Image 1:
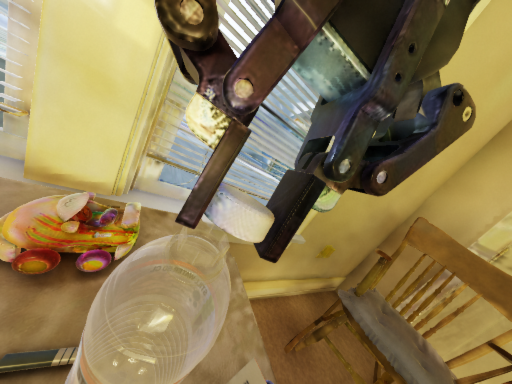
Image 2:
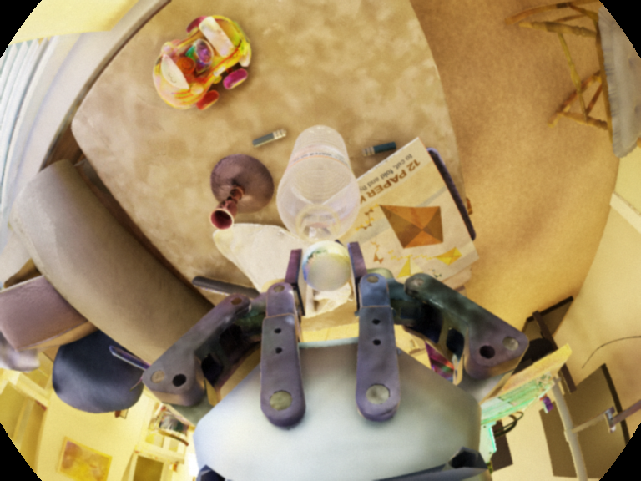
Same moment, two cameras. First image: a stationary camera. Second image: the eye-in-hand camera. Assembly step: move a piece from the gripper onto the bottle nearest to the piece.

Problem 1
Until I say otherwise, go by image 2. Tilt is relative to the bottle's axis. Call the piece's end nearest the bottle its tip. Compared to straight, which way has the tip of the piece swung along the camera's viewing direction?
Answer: Away from the camera
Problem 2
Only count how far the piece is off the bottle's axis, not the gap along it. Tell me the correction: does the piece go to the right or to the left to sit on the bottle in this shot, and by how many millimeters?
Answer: To the left, 5 millimeters
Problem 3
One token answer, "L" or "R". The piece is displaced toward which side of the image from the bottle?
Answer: R
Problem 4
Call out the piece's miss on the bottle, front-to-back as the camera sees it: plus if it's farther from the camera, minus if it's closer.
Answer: +7 mm
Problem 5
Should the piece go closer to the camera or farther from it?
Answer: Closer
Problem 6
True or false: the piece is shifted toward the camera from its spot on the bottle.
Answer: False
